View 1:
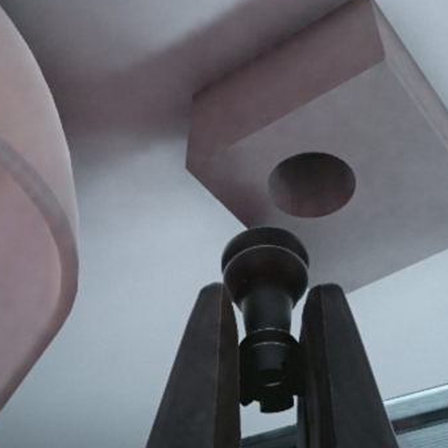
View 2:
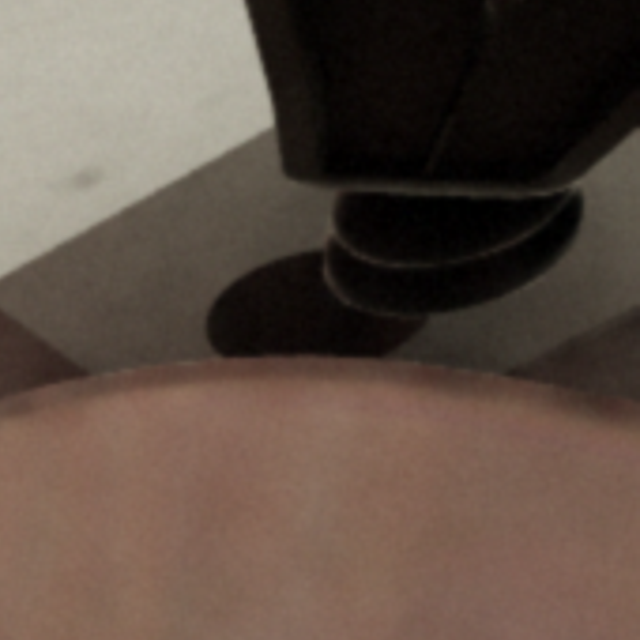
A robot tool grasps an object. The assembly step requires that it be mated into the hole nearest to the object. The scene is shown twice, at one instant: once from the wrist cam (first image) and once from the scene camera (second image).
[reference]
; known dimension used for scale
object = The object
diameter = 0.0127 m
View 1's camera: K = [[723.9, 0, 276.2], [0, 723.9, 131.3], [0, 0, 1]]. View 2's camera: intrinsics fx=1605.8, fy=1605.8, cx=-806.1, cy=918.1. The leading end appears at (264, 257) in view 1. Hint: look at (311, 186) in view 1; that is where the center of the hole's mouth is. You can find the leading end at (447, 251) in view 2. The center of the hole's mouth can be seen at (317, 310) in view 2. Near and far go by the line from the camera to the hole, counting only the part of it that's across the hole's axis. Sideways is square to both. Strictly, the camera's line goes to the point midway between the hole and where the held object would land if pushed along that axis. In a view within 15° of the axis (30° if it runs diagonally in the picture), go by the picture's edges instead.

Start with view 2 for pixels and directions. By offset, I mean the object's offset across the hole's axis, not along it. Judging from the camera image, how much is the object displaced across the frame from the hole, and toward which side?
6.7 mm toward the right
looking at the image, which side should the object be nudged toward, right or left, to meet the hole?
left
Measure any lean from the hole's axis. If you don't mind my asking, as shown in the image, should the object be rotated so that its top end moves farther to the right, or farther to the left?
Its top end should move 4° farther to the right.
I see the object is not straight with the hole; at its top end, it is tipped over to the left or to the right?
It is tipped to the left.
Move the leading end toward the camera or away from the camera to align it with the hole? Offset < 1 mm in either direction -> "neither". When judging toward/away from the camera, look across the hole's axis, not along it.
Away
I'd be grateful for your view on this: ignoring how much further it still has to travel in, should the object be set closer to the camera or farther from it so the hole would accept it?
farther
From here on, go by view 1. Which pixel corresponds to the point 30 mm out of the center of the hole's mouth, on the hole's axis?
(329, 360)
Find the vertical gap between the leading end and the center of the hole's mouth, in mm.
8.6 mm
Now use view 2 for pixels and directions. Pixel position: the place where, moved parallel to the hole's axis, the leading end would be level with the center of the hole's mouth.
(429, 362)
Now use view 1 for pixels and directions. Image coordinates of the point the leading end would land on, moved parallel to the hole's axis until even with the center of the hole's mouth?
(263, 215)
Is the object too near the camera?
No
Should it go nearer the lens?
Yes
